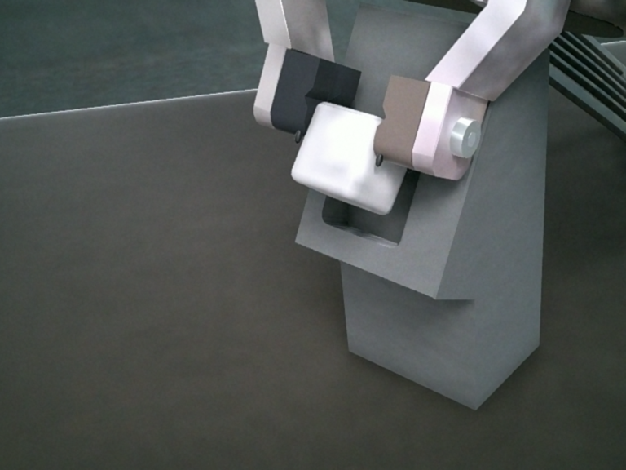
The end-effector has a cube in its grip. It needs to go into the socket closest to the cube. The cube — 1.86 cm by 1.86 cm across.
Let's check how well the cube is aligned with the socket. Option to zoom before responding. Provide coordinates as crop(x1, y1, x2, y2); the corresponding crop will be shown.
crop(200, 0, 500, 300)
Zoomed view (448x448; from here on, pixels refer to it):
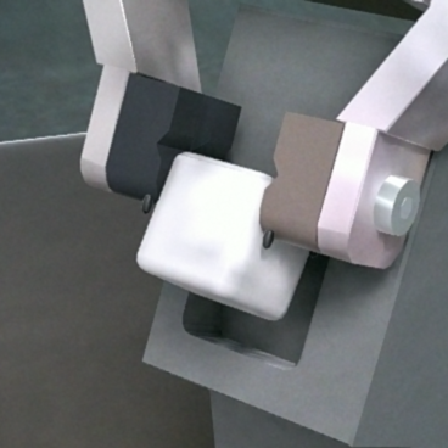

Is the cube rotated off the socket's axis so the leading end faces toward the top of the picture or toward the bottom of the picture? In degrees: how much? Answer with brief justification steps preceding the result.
Leading end at [261, 253]
10 mm back along its center line: [227, 235]
If it were straight, that would be at [224, 246]
The difference has a component of 11.4 px toward the top of the picture
At about 6.81 px/mm, that's 11.4 / 6.81 = 1.7 mm
Its rear end leans asin(1.7 / 10) = 10° that way, so its leading end points toward the bottom of the picture
So: down, 10°

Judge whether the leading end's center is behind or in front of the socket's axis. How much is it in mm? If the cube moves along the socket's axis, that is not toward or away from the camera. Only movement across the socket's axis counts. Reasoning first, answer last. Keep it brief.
Leading end at [261, 253], socket at [255, 279]
Gap along the axis ≈ 3.2 mm
Pushed straight in, it lands at [273, 255]
Its miss has a component of 13.2 px toward the viewer
Scale that way ≈ 5.35 px/mm
Offset = 13.2 / 5.35 = 2.5 mm
So: in front, 2.5 mm

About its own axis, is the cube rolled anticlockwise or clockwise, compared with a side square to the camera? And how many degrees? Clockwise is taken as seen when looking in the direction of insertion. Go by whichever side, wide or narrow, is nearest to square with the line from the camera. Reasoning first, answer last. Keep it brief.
Across its leading end, its midline runs from [240, 309] to [283, 197]
Square to the camera, that would run from [234, 306] to [290, 200]
So it's rolled about 8° anticlockwise
So: anticlockwise, 8°

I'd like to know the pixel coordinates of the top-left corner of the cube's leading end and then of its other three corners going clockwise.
[238, 184], [331, 211], [286, 326], [195, 293]

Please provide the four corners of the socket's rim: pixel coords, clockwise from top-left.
[217, 188], [339, 224], [295, 374], [178, 330]

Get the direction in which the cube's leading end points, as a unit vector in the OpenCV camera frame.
[0.55, 0.21, 0.81]

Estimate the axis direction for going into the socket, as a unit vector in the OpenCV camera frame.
[0.61, 0.05, 0.79]
